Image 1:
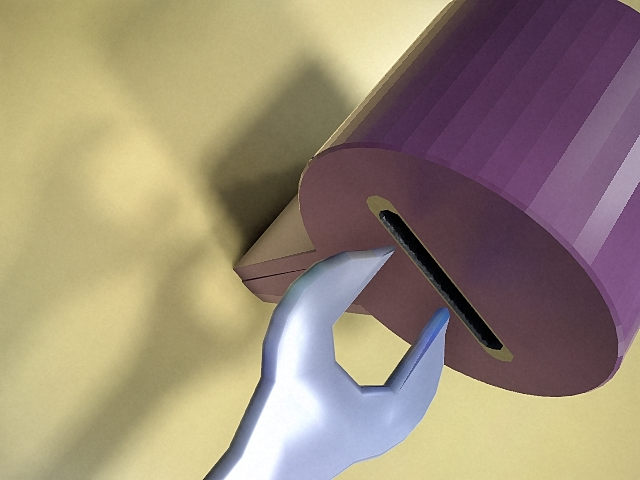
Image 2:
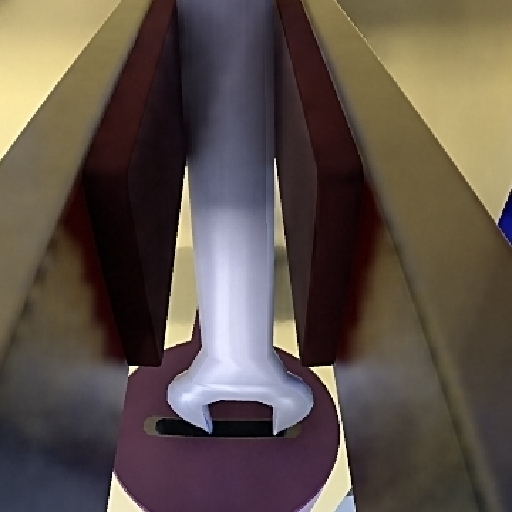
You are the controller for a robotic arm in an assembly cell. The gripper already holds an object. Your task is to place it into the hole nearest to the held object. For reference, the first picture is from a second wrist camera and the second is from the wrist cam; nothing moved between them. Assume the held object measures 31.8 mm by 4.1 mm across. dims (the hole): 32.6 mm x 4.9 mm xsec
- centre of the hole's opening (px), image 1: (442, 283)
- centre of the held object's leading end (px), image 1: (420, 277)
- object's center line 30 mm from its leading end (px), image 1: (298, 429)
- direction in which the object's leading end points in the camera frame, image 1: [0.63, -0.71, 0.33]
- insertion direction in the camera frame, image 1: [0.57, -0.70, 0.43]
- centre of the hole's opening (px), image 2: (221, 428)
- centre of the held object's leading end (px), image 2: (241, 430)
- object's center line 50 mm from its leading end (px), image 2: (238, 314)
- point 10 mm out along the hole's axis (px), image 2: (219, 415)
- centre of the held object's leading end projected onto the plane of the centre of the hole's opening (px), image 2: (241, 434)
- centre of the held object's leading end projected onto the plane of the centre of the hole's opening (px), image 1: (432, 261)

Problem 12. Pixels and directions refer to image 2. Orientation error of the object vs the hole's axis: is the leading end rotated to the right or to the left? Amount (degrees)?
left, 1 degree

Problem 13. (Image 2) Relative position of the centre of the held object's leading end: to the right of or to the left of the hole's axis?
right

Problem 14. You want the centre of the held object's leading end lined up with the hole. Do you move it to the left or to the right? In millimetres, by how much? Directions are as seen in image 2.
left, 4.8 mm

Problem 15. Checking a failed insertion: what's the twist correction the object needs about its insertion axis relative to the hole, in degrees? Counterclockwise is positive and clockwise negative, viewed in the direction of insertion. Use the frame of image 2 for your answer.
3°

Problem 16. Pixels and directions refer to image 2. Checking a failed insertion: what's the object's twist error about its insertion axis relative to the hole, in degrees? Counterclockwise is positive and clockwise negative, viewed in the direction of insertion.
-3°

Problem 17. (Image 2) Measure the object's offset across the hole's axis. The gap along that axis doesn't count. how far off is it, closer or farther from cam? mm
closer, 2.1 mm

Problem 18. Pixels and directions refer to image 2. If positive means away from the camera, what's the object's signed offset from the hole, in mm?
-2.1 mm

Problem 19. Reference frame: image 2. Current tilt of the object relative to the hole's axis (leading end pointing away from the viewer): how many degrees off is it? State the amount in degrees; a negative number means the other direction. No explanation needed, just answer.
-6

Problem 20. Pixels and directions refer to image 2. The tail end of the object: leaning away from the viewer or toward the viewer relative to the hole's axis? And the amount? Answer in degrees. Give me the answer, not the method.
away, 6 degrees
